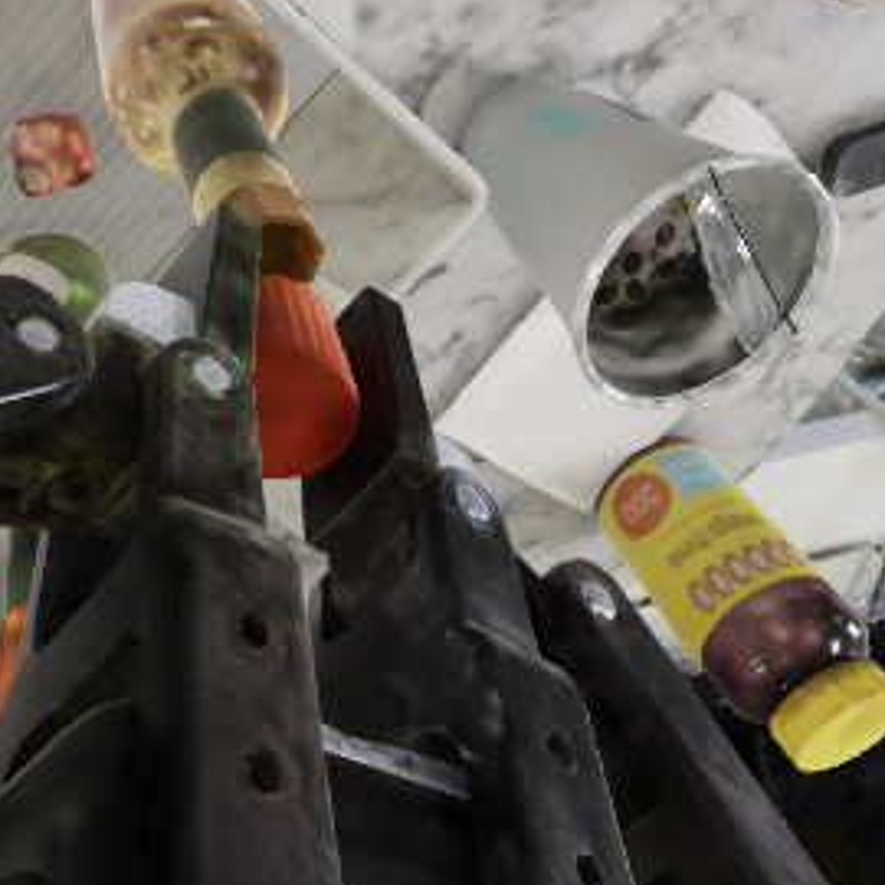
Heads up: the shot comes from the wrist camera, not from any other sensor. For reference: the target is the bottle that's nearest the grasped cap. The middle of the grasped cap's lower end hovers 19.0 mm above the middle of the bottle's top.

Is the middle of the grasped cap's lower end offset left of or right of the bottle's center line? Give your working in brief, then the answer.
Leading end at (263, 337), bottle at (273, 259)
Gap along the axis ≈ 19.0 mm
Pushed straight on, it lands at (240, 273)
Its miss has a component of 35.5 px left
Scale that way ≈ 5.65 px/mm
Offset = 35.5 / 5.65 = 6.3 mm
Answer: Left
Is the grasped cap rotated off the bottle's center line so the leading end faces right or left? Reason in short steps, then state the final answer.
Leading end at (263, 337)
20 mm back along its center line: (273, 421)
If it were straight, that would be at (295, 425)
The difference has a component of 18.8 px left
At about 7.38 px/mm, that's 18.8 / 7.38 = 2.5 mm
Its rear end leans asin(2.5 / 20) = 7° that way, so its leading end points right
Answer: Right
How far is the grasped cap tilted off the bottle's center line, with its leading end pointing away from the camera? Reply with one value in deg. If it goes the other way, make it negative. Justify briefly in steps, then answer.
Leading end at (263, 337)
20 mm back along its center line: (273, 421)
If it were straight, that would be at (295, 425)
The difference has a component of 10.6 px towards the camera
At about 5.31 px/mm, that's 10.6 / 5.31 = 2.0 mm
Its rear end leans asin(2.0 / 20) = 6° that way, so its leading end points away from the camera
Answer: 6
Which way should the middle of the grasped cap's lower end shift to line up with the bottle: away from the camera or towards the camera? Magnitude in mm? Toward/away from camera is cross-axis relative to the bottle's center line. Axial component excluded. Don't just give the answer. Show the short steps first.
Leading end at (263, 337), bottle at (273, 259)
Gap along the axis ≈ 19.0 mm
Pushed straight on, it lands at (240, 273)
Its miss has a component of 0.4 px away from the camera
Scale that way ≈ 4.64 px/mm
Offset = 0.4 / 4.64 = 0.1 mm
Answer: Towards, 0.1 mm
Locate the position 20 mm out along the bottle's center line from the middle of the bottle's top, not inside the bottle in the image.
(302, 326)
